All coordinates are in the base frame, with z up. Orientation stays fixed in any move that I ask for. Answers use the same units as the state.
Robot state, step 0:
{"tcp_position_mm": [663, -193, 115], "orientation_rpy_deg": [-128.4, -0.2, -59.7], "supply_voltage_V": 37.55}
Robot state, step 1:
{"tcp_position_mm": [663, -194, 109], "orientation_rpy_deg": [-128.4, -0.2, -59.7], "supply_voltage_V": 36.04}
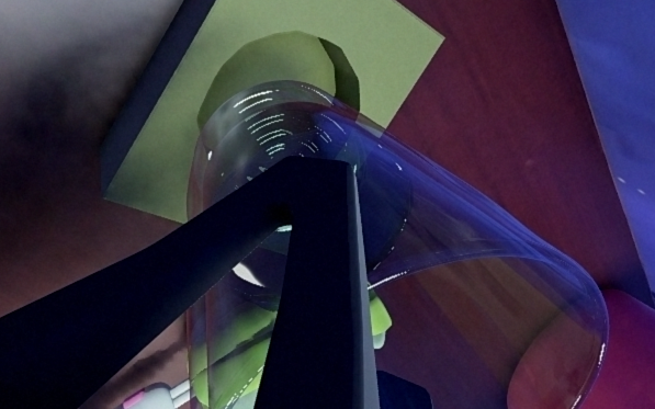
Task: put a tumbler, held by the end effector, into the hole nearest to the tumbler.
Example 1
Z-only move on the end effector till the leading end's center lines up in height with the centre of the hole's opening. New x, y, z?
[663, -194, 102]
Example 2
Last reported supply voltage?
36.04 V
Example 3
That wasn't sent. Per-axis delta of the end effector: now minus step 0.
[0, -1, -6]
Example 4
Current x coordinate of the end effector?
663
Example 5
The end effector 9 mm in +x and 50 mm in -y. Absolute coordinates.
[672, -244, 109]
